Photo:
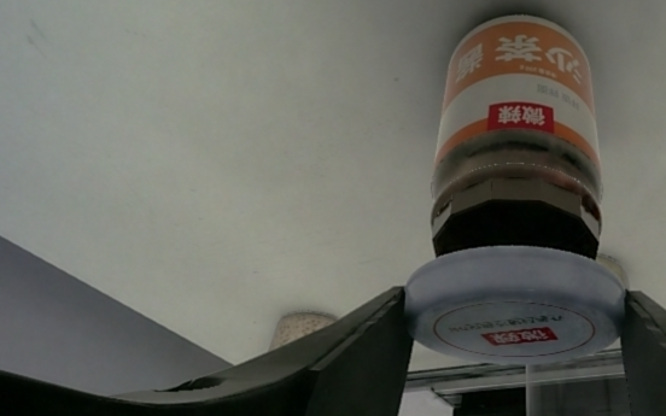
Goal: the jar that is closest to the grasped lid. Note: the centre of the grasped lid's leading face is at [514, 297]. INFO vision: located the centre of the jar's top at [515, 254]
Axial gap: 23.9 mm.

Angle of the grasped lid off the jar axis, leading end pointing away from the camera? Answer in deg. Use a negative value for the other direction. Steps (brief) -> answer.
If it were straight, the grasped lid would be seen about 59° from end-on
It's seen about 67° from end-on
Its tail end leans 67 - 59 = 8° away from the camera, so its leading end points toward the camera
Answer: -8

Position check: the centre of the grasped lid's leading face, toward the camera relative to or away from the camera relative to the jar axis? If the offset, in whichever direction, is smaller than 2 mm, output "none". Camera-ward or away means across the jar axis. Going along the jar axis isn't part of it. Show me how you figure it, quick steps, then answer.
Leading end at [514, 297], jar at [515, 254]
Gap along the axis ≈ 23.9 mm
Pushed straight on, it lands at [516, 233]
Its miss has a component of 21.7 px toward the camera
Scale that way ≈ 1.87 px/mm
Offset = 21.7 / 1.87 = 11.6 mm
Answer: Toward

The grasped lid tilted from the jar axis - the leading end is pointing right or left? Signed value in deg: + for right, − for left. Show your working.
Leading end at [514, 297]
10 mm back along its center line: [514, 330]
If it were straight, that would be at [514, 328]
The difference has a component of 0.3 px right
At about 3.57 px/mm, that's 0.3 / 3.57 = 0.1 mm
Its tail end leans asin(0.1 / 10) = 1° that way, so its leading end points left
Answer: -1
